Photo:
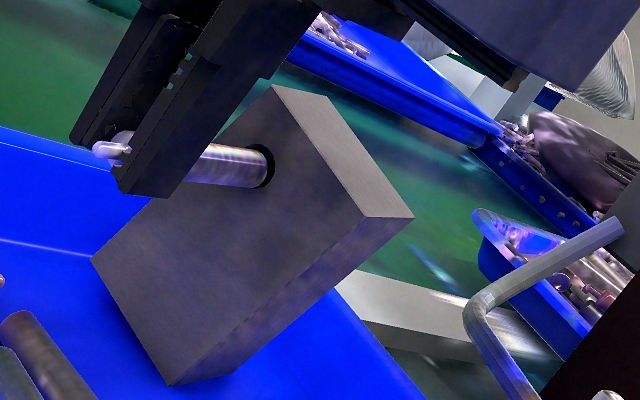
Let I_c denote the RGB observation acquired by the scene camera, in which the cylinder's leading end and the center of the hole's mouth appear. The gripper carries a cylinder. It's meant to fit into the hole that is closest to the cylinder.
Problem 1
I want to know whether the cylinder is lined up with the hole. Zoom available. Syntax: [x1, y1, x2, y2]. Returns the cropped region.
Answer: [170, 100, 310, 240]
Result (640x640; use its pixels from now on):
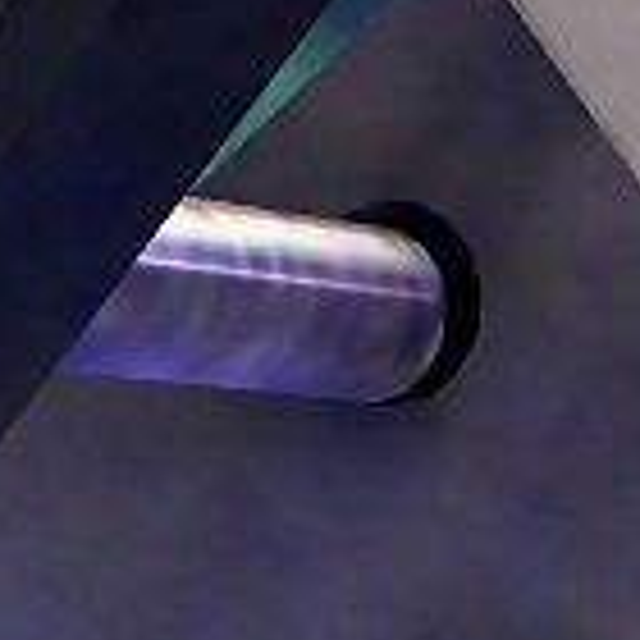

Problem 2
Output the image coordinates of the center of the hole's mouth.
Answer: (390, 303)

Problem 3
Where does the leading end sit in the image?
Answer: (377, 314)

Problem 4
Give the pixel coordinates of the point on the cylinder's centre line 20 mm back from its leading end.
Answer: (186, 290)

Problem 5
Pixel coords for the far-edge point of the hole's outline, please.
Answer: (300, 295)

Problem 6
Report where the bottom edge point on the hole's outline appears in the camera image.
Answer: (380, 408)

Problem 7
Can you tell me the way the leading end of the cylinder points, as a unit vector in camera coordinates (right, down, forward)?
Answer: [0.50, 0.05, 0.86]

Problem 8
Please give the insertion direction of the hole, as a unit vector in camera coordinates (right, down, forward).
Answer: [0.45, 0.02, 0.89]

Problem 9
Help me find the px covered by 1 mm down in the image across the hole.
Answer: 16.3

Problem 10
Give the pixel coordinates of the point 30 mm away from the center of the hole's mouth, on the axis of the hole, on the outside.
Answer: (122, 278)

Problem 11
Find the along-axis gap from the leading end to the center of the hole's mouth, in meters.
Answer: 0.0015 m

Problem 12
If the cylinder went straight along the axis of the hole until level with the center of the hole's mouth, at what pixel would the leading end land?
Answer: (389, 316)

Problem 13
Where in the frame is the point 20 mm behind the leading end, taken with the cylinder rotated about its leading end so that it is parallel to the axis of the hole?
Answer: (202, 299)

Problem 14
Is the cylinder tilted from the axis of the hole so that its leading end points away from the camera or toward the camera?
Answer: toward

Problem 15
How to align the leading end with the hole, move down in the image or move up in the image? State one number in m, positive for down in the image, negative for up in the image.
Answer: -0.0008

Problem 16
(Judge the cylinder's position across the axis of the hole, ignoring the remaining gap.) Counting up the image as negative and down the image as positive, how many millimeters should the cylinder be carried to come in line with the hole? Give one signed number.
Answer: -0.8 mm
